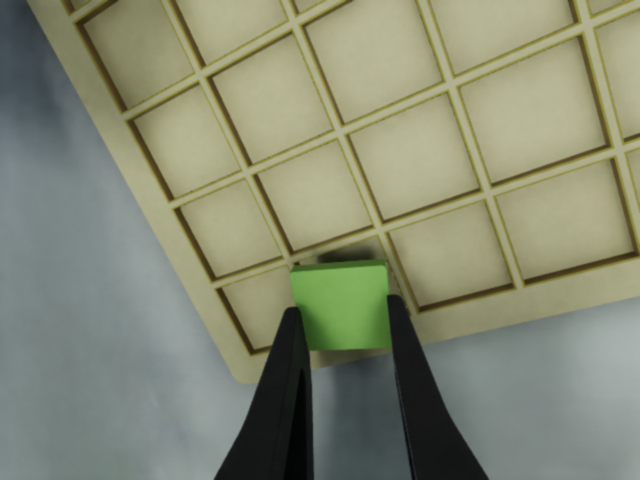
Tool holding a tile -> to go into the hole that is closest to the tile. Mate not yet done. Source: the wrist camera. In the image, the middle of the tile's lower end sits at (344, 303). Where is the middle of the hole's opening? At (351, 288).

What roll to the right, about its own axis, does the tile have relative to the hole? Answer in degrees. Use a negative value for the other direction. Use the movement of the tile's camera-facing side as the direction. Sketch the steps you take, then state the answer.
Across its leading end, its midline runs from (299, 305) to (391, 300)
Matched to the hole, that would run from (303, 316) to (388, 289)
So it's rolled about 16° to the right
Answer: 16

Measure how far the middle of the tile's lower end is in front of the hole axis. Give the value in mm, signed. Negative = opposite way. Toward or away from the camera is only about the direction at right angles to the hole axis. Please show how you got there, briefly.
Leading end at (344, 303), hole at (351, 288)
Gap along the axis ≈ 11.8 mm
Pushed straight in, it lands at (352, 283)
Its miss has a component of 5.3 px toward the viewer
Scale that way ≈ 2.99 px/mm
Offset = 5.3 / 2.99 = 1.8 mm
Answer: 1.8

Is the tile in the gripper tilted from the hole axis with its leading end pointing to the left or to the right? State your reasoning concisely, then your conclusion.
Leading end at (344, 303)
10 mm back along its center line: (340, 324)
If it were straight, that would be at (336, 322)
The difference has a component of 4.6 px to the right
At about 4.05 px/mm, that's 4.6 / 4.05 = 1.1 mm
Its rear end leans asin(1.1 / 10) = 6° that way, so its leading end points to the left
Answer: Left

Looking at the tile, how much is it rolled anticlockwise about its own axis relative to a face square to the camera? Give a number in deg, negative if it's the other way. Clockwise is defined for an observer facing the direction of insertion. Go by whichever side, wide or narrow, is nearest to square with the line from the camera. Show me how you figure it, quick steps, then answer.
Across its leading end, its midline runs from (299, 305) to (391, 300)
Square to the camera, that would run from (298, 294) to (390, 311)
So it's rolled about 16° anticlockwise
Answer: 16
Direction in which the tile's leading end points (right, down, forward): [0.14, -0.40, 0.90]
